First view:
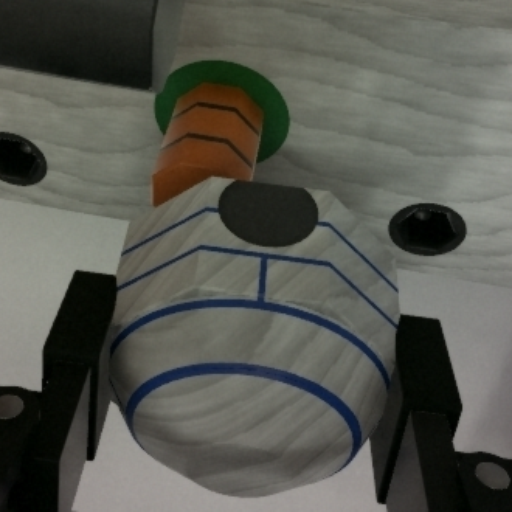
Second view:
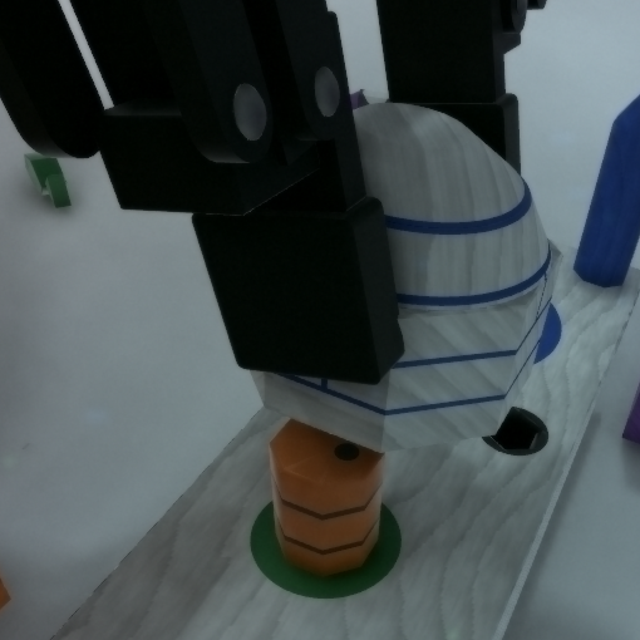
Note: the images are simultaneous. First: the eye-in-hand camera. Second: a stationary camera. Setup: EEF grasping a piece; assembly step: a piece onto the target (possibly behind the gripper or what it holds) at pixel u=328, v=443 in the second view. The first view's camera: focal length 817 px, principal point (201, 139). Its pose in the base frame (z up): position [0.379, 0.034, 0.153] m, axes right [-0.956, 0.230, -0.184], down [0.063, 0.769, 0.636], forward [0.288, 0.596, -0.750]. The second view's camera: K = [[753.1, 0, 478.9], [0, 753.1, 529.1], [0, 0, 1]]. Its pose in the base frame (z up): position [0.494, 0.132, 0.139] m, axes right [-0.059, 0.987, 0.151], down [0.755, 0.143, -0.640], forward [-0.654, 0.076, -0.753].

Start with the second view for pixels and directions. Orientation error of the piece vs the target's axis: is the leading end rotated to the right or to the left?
Left
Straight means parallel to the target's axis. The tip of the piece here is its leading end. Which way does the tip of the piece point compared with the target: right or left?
Left
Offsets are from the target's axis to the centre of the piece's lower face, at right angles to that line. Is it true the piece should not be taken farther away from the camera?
Yes
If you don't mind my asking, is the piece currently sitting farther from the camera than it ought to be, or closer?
farther
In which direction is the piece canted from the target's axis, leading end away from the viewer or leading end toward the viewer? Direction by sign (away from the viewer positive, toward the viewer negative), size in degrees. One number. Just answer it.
-3
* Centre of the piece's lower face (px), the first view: (255, 273)
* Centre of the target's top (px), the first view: (198, 200)
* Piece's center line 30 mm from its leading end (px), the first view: (238, 465)
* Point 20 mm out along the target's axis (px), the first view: (170, 301)
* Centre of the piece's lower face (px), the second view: (387, 358)
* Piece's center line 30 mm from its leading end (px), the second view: (412, 132)
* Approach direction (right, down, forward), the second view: [-0.15, 0.64, 0.75]
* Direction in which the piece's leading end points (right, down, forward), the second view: [-0.18, 0.68, 0.71]
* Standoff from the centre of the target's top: 9.3 mm
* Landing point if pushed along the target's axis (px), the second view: (383, 408)
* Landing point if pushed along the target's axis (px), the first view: (263, 228)
